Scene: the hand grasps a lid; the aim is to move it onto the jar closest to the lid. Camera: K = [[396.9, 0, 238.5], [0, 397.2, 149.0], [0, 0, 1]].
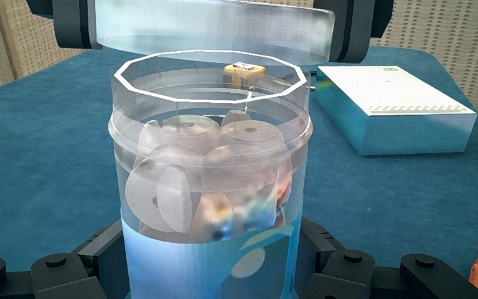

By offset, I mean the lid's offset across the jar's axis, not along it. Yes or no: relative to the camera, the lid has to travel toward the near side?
No

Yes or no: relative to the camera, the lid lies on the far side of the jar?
No

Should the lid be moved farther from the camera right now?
Yes

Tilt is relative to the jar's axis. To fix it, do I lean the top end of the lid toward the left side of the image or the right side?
Left side

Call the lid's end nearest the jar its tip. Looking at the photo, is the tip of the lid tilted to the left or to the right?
To the left.

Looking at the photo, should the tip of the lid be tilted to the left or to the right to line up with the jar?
To the right.

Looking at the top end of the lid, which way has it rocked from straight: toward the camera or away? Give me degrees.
Away from the camera, 7°

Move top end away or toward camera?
toward
